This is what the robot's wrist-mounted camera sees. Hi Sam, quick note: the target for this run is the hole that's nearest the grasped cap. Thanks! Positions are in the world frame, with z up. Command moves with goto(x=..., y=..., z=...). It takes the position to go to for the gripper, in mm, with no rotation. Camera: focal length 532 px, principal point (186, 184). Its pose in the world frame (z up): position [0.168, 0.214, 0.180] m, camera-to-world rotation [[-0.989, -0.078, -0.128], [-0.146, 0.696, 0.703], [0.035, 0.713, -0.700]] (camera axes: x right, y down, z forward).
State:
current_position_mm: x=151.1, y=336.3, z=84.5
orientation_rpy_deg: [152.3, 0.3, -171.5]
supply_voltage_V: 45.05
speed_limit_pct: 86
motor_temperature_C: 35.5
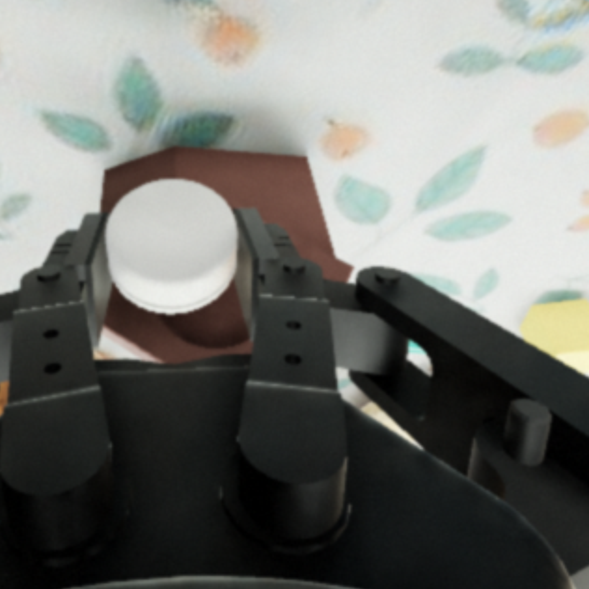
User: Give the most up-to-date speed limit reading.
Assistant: 86%

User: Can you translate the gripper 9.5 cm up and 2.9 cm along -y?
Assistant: goto(x=151.1, y=307.3, z=179.5)
